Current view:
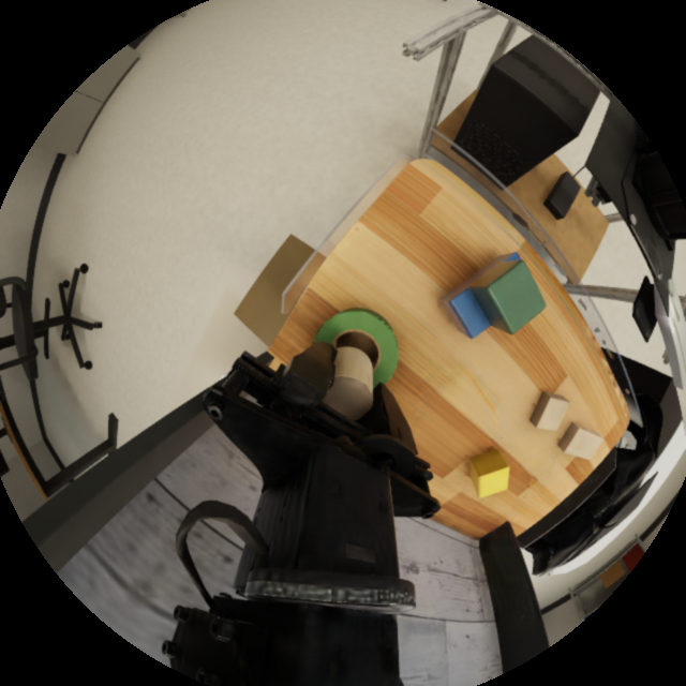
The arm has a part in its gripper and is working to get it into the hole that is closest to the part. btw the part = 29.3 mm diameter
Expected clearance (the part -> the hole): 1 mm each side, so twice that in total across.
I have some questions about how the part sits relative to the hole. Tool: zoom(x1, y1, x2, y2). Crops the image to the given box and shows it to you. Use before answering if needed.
zoom(280, 300, 410, 430)
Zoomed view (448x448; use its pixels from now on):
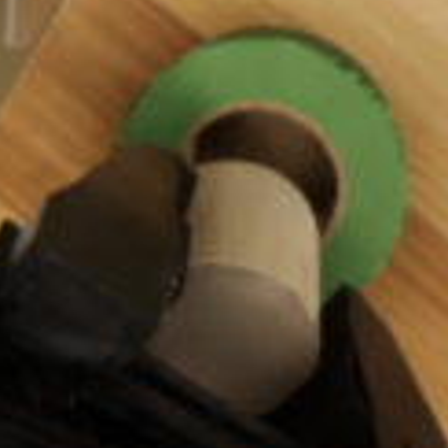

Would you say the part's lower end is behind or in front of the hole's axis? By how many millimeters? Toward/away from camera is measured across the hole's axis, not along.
behind, 4.0 mm

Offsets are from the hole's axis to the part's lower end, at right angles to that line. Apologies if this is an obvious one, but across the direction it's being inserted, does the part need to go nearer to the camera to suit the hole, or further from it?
nearer

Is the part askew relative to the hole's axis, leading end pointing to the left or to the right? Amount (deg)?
left, 7.4°

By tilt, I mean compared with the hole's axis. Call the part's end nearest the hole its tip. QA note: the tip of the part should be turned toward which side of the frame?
Right

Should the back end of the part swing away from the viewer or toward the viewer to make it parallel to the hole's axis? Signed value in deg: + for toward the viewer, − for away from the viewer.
11.0

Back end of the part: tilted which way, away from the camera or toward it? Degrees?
Away from the camera, 11.0°
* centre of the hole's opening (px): [256, 189]
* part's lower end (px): [232, 236]
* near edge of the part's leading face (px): [261, 165]
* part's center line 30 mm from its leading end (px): [218, 346]
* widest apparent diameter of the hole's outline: 163 px
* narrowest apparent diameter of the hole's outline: 156 px
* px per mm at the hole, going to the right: 5.2
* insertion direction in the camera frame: [0.15, -0.23, 0.96]
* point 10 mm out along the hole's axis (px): [251, 204]
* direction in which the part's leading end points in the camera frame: [0.08, -0.44, 0.90]
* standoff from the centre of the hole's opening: 18.0 mm
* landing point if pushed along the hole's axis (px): [244, 206]
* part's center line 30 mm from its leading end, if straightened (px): [205, 305]
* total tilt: 13.2°
